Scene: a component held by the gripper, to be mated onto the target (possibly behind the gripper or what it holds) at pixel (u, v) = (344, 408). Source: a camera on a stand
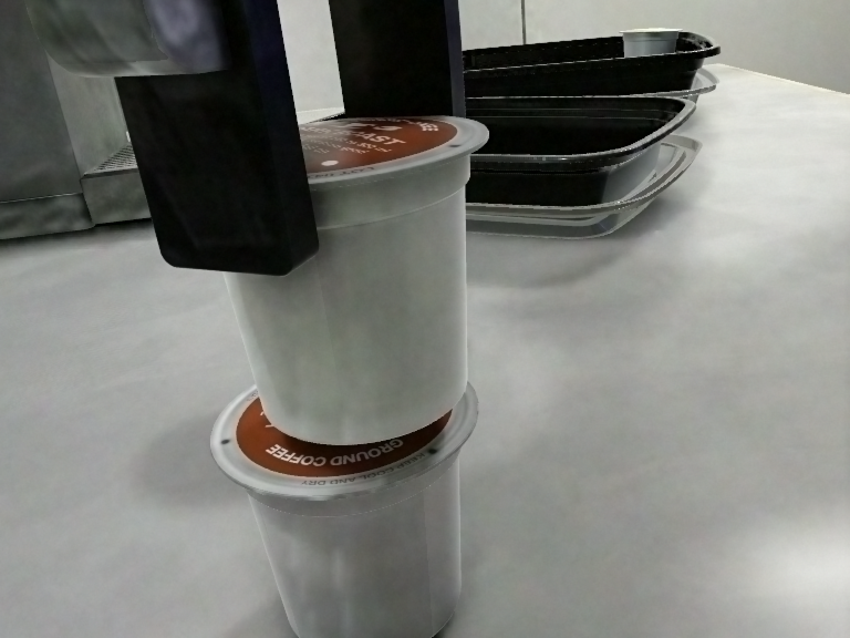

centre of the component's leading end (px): (366, 391)
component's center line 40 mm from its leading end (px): (333, 173)
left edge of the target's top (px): (227, 427)
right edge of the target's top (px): (457, 389)
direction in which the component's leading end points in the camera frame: [0.10, 0.91, 0.40]
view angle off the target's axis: 60°
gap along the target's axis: 5 mm
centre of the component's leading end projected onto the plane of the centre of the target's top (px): (369, 415)

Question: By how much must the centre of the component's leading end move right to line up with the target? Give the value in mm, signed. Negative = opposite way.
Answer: -4

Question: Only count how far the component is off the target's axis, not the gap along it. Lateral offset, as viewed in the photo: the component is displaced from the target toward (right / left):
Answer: Right

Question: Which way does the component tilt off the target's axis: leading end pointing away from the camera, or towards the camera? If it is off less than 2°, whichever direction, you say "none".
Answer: none

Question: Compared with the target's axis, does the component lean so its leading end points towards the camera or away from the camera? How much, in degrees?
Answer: towards, 1°

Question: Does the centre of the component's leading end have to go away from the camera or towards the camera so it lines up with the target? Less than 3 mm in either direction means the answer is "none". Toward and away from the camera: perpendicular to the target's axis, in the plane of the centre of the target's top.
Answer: away
